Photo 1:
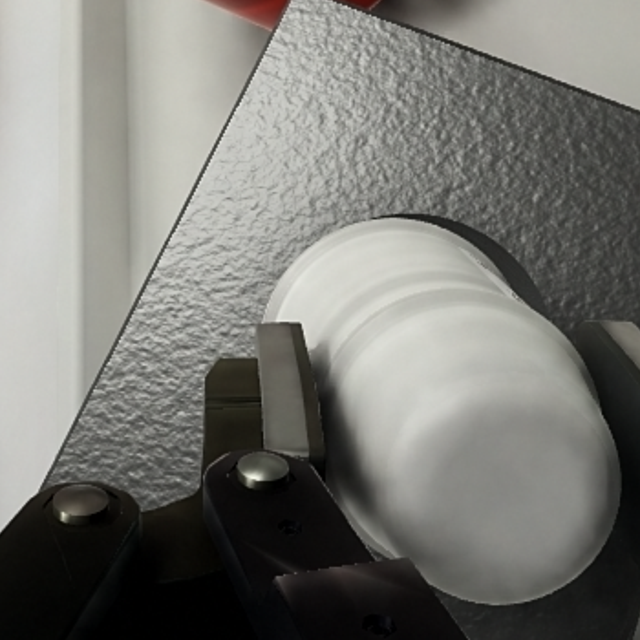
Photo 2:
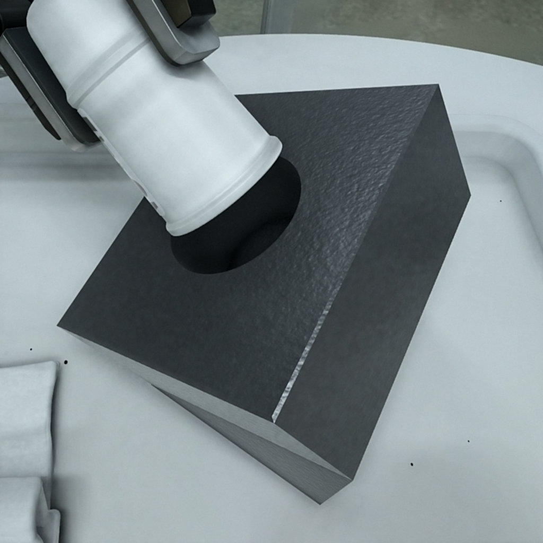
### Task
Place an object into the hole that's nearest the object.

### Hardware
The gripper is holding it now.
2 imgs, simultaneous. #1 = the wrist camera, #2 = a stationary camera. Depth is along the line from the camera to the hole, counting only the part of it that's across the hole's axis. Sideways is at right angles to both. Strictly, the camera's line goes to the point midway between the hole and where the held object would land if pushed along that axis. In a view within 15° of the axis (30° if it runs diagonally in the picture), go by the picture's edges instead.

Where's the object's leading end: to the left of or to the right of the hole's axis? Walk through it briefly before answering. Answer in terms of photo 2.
Leading end at (225, 188), hole at (232, 210)
Gap along the axis ≈ 9.0 mm
Pushed straight in, it lands at (239, 206)
Its miss has a component of 8.3 px right
Scale that way ≈ 3.0 px/mm
Offset = 8.3 / 3.0 = 2.8 mm
So: Right
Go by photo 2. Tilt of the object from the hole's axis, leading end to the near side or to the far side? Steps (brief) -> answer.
If it were straight, the object would be seen about 55° from end-on
It's seen about 78° from end-on
Its back end leans 78 - 55 = 23° to the far side, so its leading end points to the near side
So: Near side
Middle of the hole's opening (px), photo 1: (409, 349)
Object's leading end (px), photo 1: (391, 349)
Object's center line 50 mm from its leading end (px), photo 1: (456, 435)
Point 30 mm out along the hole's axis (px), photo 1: (397, 325)
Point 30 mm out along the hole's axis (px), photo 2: (180, 147)
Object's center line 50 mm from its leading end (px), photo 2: (115, 54)
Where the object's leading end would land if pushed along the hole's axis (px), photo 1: (395, 355)
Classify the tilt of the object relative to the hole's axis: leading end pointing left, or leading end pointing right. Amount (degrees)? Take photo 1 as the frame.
Left, 13°
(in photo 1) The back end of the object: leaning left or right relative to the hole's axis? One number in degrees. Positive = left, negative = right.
-13
